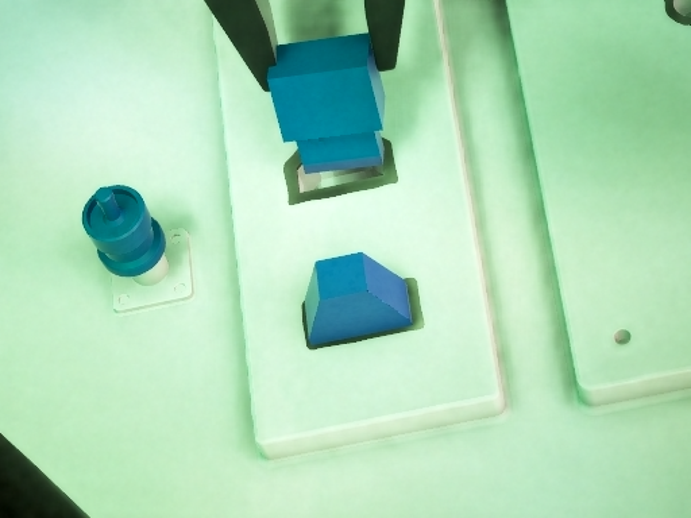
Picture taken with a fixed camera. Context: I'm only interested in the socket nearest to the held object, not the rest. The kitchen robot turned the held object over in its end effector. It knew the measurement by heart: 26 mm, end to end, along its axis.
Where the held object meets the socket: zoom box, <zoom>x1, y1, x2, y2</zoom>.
<zoom>230, 0, 480, 250</zoom>
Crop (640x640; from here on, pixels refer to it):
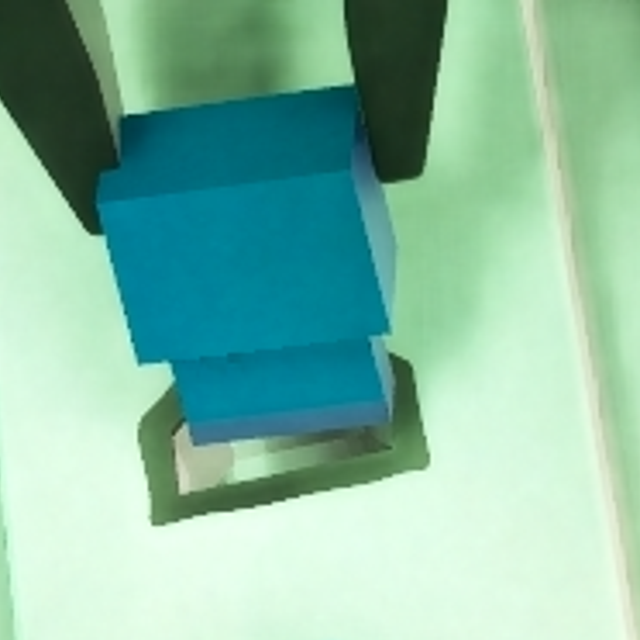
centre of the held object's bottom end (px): [294, 406]
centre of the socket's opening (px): [279, 422]
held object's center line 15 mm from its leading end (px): [257, 258]
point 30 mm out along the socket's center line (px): [201, 218]
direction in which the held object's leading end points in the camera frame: [0.20, 0.77, 0.61]
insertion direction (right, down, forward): [0.20, 0.50, 0.84]
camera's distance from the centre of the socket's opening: 48.9 cm
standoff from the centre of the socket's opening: 2.4 mm
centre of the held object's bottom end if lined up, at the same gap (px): [274, 406]
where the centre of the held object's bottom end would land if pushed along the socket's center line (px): [300, 421]
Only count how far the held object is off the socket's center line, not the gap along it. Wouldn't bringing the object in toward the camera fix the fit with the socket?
No
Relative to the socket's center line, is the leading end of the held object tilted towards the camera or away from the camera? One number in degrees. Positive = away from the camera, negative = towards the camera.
-20
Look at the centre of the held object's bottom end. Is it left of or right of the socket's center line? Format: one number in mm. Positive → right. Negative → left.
1.6
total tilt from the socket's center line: 21 degrees
